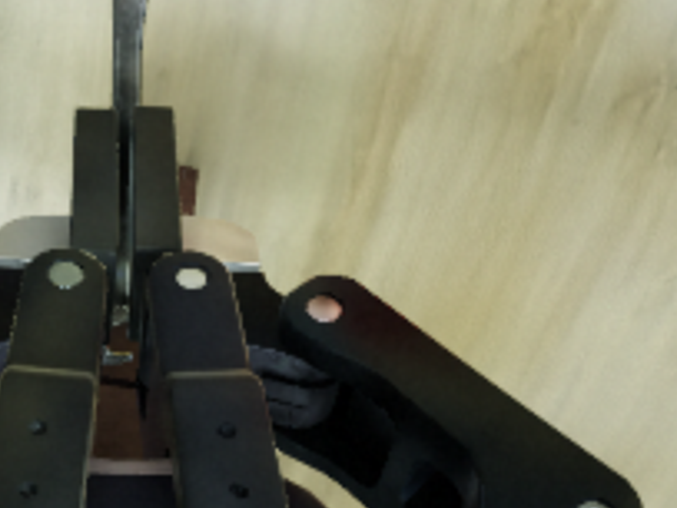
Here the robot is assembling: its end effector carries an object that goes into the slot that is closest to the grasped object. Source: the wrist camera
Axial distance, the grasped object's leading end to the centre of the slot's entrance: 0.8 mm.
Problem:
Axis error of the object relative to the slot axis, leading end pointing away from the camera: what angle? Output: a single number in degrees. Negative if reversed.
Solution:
-14
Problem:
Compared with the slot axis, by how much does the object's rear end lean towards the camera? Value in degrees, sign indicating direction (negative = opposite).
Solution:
-14
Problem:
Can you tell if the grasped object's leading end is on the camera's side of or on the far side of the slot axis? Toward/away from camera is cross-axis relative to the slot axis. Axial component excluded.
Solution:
Far side
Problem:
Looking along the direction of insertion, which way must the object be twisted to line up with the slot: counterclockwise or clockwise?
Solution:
clockwise
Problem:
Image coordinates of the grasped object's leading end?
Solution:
[110, 364]
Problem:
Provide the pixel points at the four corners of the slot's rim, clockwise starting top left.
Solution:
[96, 374], [155, 384], [154, 392], [94, 382]
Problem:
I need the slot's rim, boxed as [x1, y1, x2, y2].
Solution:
[94, 374, 155, 392]
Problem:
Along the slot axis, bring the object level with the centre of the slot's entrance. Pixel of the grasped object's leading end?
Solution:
[110, 367]
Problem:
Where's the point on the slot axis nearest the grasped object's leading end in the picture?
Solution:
[125, 380]
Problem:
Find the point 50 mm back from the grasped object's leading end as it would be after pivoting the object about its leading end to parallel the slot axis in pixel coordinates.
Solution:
[123, 161]
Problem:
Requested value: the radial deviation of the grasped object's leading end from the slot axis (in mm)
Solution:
5.0 mm
